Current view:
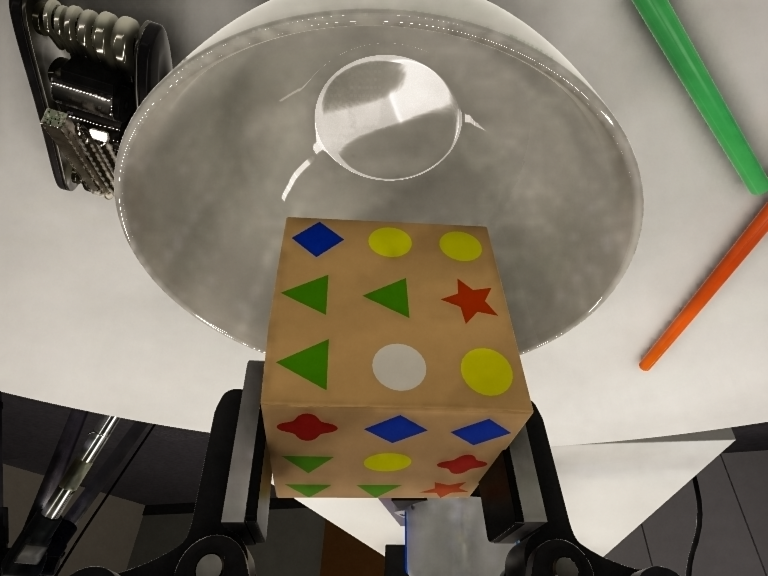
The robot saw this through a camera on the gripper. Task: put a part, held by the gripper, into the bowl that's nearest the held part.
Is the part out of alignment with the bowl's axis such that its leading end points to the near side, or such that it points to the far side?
Far side

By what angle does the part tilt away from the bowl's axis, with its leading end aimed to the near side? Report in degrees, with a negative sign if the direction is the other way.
-5

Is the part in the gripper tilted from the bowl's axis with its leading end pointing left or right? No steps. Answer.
Left

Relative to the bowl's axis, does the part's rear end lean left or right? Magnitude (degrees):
Right, 4°
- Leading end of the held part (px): (379, 285)
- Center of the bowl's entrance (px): (379, 268)
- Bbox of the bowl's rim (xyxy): [129, 28, 632, 371]
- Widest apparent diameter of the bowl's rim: 503 px
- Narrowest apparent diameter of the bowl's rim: 343 px
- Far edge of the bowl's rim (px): (373, 372)
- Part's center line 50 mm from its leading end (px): (386, 442)
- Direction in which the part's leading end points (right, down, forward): [-0.04, -0.75, 0.66]
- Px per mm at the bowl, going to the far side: 2.0
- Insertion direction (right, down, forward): [0.04, -0.81, 0.59]
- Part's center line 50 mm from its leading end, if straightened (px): (370, 448)
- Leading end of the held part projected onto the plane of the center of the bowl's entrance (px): (380, 269)
